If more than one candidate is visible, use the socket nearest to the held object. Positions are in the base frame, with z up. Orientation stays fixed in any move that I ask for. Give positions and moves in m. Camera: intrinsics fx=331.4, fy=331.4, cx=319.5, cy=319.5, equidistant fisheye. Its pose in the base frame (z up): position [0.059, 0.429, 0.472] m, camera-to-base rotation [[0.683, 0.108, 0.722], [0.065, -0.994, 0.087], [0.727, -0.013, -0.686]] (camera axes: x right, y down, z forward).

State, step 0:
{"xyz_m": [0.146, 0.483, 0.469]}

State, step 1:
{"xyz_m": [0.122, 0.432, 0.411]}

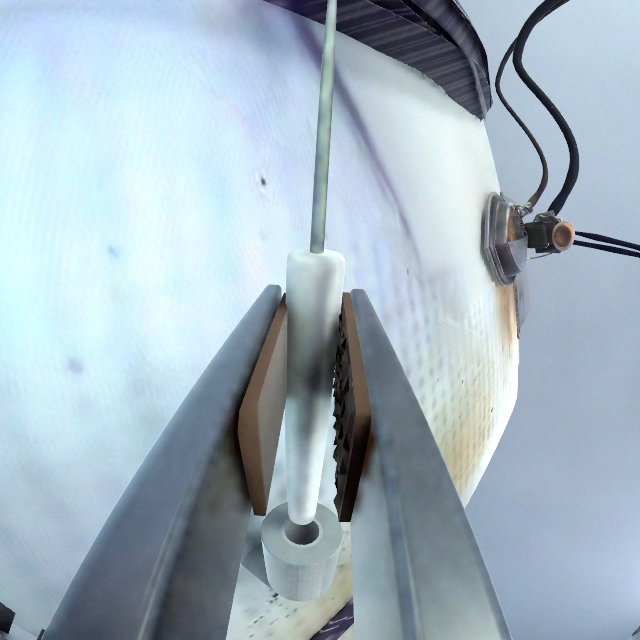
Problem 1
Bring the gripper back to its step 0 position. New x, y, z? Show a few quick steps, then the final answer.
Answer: Now at [0.122, 0.432, 0.411]
Move by [0.024, 0.051, 0.058]
x: 0.122 + 0.024 = 0.146
y: 0.432 + 0.051 = 0.483
z: 0.411 + 0.058 = 0.469
Answer: [0.146, 0.483, 0.469]
